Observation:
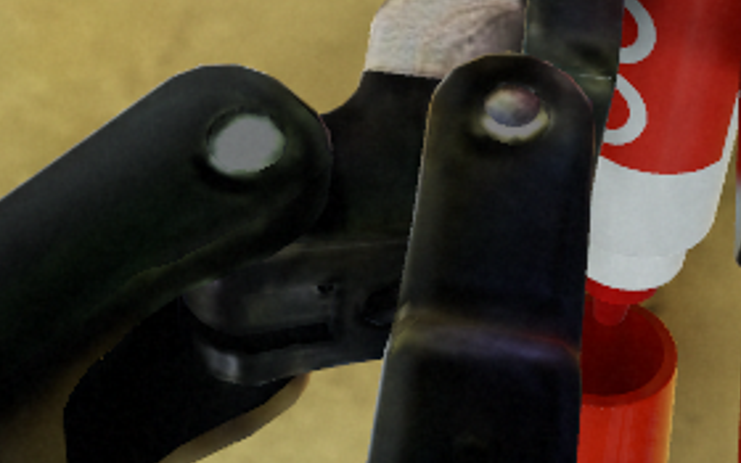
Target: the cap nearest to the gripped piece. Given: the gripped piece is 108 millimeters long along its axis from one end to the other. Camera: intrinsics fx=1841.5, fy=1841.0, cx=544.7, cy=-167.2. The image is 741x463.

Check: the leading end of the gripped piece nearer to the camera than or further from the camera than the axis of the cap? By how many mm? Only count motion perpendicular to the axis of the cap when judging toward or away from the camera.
Further, 2 mm
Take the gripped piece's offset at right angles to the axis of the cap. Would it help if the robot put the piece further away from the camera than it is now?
No
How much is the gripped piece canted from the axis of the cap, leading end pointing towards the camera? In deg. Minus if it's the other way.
-2
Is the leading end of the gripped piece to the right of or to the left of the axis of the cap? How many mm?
Right, 1 mm
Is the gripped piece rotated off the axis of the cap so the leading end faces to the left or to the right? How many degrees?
Left, 4°
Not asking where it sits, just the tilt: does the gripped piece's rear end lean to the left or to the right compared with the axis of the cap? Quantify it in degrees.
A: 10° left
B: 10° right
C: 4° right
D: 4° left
C
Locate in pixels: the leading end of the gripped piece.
[608, 314]
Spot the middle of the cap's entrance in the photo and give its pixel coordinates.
[599, 347]
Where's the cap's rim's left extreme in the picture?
[534, 338]
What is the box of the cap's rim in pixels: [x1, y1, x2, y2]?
[534, 300, 663, 396]
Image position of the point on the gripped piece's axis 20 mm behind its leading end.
[639, 171]
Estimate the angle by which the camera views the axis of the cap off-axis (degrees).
46°
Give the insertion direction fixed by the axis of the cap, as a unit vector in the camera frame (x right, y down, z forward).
[-0.07, 0.87, 0.48]
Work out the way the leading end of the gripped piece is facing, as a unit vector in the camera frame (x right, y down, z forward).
[-0.13, 0.85, 0.51]
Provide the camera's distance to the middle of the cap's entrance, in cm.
20.0 cm
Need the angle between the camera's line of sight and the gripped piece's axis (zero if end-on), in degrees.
45°
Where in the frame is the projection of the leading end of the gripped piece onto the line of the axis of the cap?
[601, 328]
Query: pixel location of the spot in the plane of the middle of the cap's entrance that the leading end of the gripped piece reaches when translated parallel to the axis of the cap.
[606, 333]
